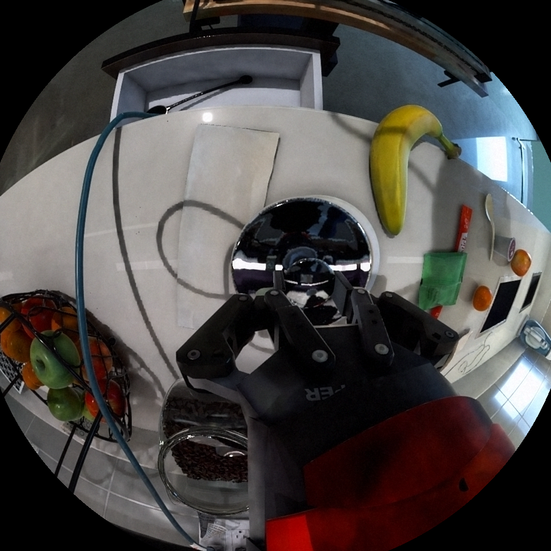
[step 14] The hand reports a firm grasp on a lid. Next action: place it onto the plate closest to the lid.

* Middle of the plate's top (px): [318, 271]
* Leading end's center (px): [301, 265]
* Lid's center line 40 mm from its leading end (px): [308, 283]
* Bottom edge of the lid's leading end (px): [298, 321]
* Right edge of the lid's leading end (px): [363, 265]
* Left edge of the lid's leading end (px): [233, 266]
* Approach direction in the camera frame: [-0.11, -0.38, 0.92]
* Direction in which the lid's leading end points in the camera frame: [-0.02, -0.39, 0.92]
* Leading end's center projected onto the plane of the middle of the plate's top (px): [300, 263]

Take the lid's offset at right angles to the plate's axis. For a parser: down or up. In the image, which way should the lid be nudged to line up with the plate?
down

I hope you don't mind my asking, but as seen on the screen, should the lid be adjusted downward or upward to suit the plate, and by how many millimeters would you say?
Downward, 8 mm

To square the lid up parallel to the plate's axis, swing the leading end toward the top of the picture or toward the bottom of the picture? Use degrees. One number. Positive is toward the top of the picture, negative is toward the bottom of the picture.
-1

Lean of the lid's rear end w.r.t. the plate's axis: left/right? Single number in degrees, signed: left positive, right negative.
5

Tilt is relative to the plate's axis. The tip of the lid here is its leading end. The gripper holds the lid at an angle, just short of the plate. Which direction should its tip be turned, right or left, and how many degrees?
Left, 5 degrees
